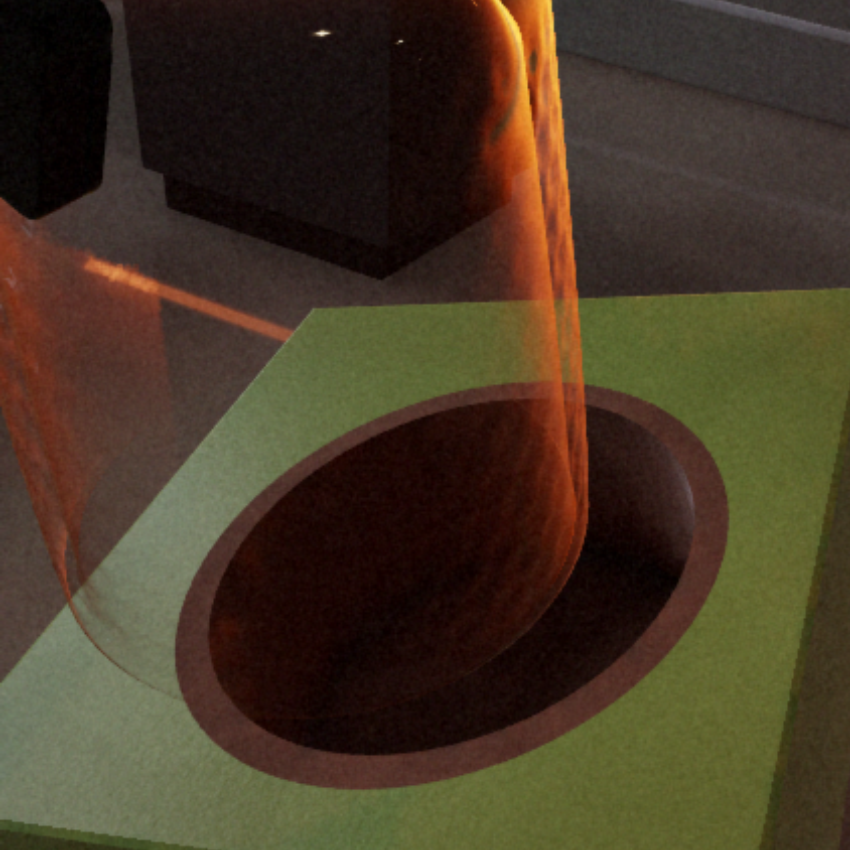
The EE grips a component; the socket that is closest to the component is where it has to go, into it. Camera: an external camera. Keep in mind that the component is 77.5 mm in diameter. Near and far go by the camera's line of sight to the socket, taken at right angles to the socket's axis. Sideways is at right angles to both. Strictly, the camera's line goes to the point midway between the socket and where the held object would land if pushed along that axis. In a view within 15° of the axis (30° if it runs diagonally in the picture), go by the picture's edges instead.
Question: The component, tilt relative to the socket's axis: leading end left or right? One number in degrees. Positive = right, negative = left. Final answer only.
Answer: -11.4
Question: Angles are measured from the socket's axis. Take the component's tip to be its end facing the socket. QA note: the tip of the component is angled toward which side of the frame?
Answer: Left
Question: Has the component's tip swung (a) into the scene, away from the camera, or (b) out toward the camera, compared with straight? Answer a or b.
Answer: a
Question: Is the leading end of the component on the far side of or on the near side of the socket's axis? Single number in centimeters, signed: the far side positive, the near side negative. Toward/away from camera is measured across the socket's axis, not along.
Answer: 0.66
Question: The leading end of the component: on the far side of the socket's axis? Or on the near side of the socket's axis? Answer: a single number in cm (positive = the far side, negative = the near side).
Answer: 0.66
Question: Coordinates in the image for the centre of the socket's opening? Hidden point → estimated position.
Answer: (450, 548)
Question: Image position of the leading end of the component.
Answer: (335, 506)
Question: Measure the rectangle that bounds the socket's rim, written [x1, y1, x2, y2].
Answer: [208, 398, 694, 754]
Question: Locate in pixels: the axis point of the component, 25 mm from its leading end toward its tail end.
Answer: (312, 380)
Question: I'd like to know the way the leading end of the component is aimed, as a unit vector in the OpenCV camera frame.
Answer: [-0.07, 0.71, 0.70]
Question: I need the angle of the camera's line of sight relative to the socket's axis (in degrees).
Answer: 51.0°
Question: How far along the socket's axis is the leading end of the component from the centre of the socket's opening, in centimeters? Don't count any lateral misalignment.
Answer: 1.16 cm
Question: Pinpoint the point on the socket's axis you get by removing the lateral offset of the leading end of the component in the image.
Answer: (427, 493)
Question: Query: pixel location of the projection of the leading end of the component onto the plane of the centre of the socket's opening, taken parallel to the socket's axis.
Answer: (362, 560)
